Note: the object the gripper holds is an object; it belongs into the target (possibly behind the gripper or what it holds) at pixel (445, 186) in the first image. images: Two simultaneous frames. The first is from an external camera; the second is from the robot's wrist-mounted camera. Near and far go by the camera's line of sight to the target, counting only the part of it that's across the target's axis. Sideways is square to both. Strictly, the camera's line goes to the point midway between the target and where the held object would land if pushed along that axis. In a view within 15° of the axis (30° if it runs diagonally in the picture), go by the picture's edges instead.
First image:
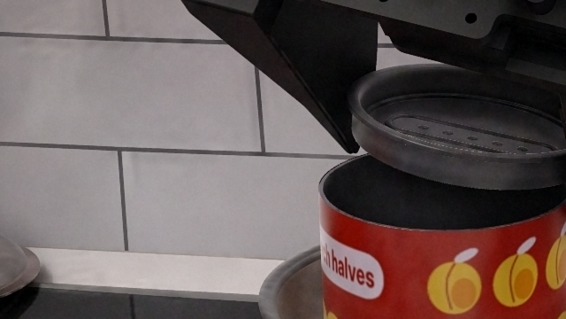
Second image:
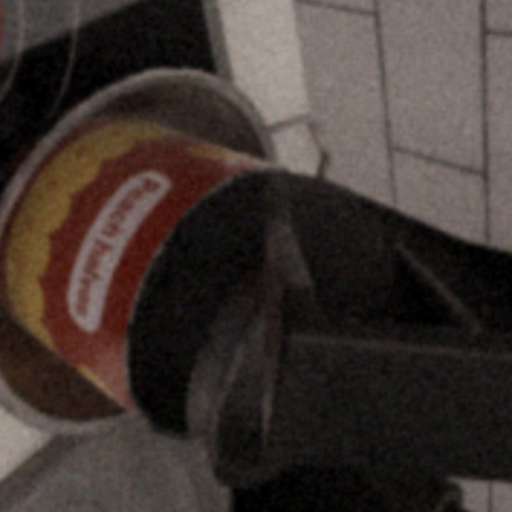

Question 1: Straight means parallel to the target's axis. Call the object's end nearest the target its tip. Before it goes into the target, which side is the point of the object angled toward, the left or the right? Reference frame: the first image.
It's angled toward the left.
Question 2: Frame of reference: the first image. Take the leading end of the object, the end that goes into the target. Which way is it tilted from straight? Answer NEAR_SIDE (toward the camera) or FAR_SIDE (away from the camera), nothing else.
FAR_SIDE
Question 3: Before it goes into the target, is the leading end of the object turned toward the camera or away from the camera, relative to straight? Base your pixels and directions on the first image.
away
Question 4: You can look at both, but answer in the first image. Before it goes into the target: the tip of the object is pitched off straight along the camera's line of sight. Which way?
Away from the lens
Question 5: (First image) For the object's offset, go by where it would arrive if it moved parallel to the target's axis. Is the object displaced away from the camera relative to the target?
Yes
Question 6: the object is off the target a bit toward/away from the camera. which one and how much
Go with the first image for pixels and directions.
away, 2.2 mm
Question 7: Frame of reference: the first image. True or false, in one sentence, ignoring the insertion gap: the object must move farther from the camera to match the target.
False, it must not move farther from the camera.
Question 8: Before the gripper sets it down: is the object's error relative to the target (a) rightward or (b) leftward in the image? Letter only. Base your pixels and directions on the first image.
a
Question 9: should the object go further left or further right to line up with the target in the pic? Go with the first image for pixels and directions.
further left
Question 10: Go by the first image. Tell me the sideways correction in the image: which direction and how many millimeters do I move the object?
Left, 6.8 mm
